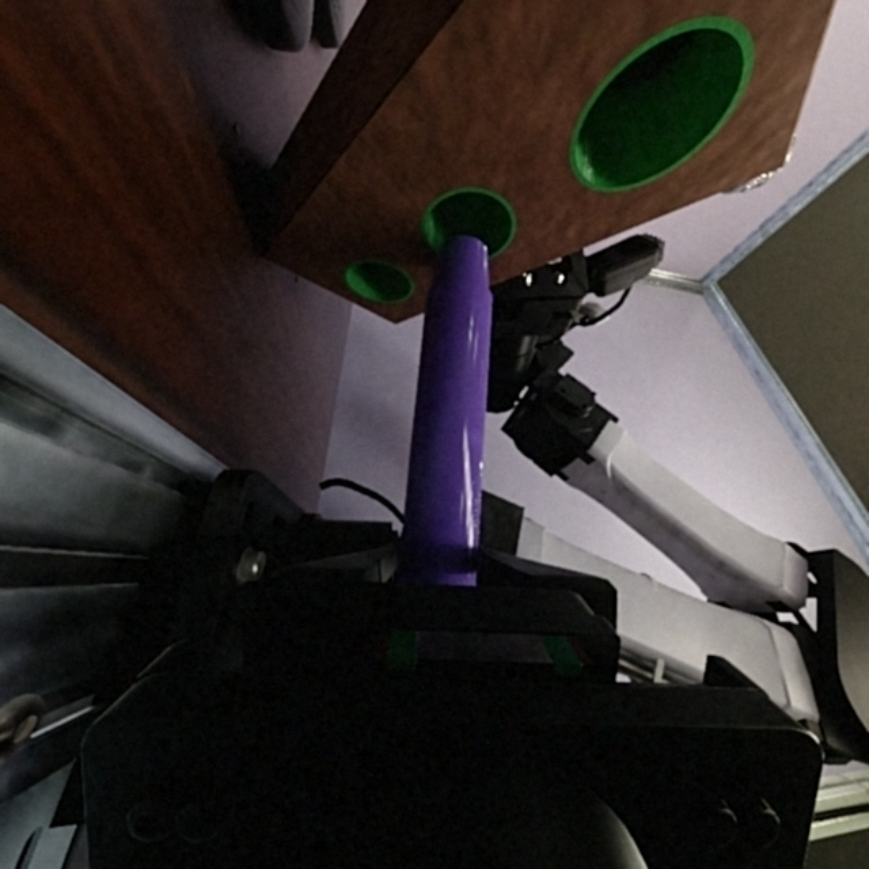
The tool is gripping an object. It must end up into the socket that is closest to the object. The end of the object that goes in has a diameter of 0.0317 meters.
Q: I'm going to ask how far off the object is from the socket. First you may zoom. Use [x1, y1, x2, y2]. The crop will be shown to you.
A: [270, 150, 690, 570]
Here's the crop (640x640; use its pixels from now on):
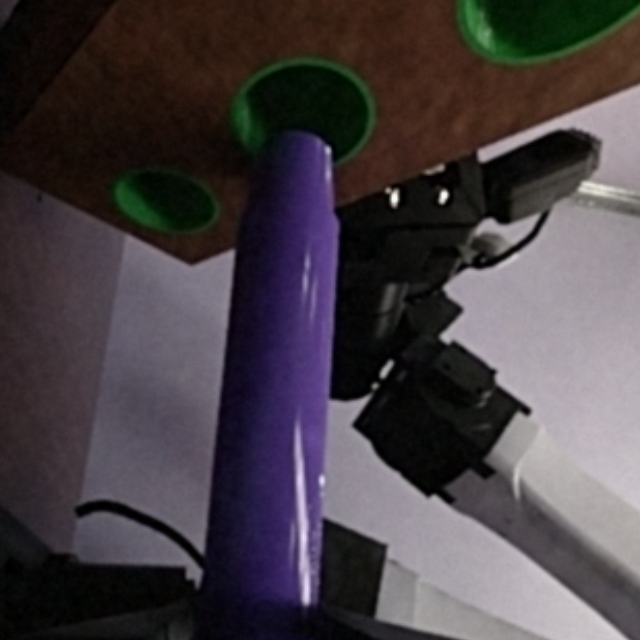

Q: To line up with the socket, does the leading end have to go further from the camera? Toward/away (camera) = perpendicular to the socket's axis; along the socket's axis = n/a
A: no

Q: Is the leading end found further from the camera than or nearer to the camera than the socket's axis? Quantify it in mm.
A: further, 11.9 mm

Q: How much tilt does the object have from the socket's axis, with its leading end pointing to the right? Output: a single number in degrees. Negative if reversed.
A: +1

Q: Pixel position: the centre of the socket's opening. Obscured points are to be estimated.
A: (301,125)

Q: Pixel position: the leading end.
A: (293,157)

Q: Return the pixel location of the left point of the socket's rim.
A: (236,124)

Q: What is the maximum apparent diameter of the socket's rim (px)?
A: 132 px

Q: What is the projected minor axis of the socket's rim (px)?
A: 105 px

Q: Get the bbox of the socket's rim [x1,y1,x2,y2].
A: [236, 65, 368, 169]

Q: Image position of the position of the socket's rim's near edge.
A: (305,64)

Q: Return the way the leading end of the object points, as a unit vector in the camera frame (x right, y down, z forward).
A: [0.08, -0.99, 0.07]

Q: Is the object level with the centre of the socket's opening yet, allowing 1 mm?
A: yes

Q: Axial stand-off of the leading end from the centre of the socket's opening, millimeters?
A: 0.9 mm

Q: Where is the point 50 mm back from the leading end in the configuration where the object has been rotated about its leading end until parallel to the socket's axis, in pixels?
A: (284,311)
